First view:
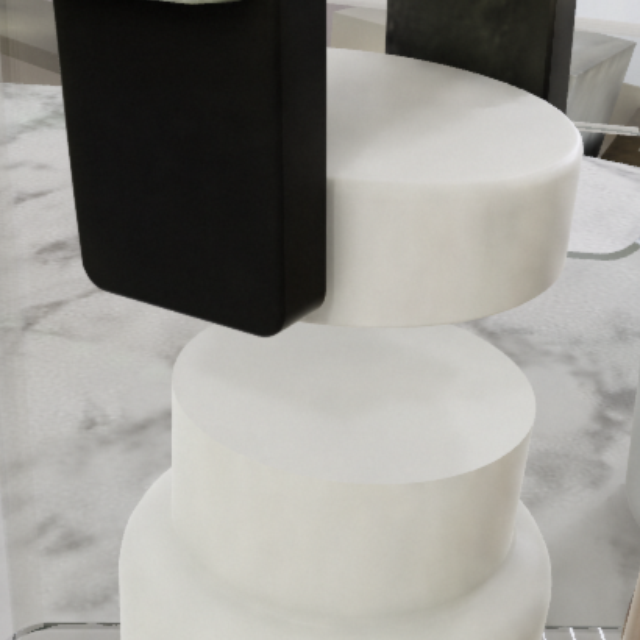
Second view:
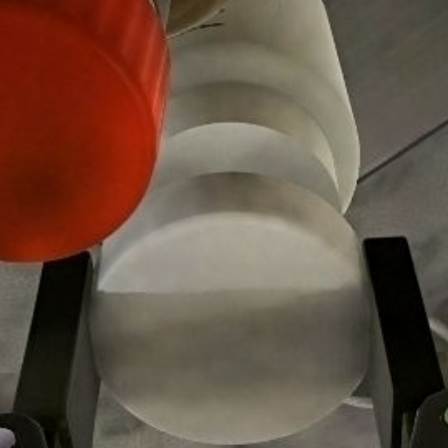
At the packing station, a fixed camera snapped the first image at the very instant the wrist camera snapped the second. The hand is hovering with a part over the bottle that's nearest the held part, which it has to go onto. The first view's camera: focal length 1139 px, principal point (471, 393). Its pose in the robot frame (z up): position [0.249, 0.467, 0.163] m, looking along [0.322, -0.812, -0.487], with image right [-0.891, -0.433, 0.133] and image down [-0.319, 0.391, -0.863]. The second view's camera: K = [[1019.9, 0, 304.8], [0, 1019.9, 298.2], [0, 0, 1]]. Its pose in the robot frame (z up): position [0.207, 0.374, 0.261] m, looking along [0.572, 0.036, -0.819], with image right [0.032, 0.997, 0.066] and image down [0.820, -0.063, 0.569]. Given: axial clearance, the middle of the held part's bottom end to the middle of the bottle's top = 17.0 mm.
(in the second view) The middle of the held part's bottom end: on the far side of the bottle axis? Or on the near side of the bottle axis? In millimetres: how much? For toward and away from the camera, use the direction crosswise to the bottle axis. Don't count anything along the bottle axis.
far side, 3.3 mm
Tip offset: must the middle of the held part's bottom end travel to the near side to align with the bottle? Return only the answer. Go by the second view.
yes
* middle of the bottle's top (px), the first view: (358, 380)
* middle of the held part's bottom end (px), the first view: (347, 230)
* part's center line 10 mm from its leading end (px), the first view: (354, 138)
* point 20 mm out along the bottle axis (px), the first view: (375, 212)
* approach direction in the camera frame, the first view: [-0.13, 0.86, 0.49]
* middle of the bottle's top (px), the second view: (231, 224)
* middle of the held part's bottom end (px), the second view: (232, 291)
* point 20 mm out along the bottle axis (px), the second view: (232, 285)
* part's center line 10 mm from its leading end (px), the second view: (233, 326)
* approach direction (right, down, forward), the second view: [-0.07, -0.57, 0.82]
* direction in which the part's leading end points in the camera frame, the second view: [-0.07, -0.57, 0.82]
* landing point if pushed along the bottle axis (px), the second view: (232, 239)
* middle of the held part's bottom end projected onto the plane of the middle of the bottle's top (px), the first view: (335, 370)
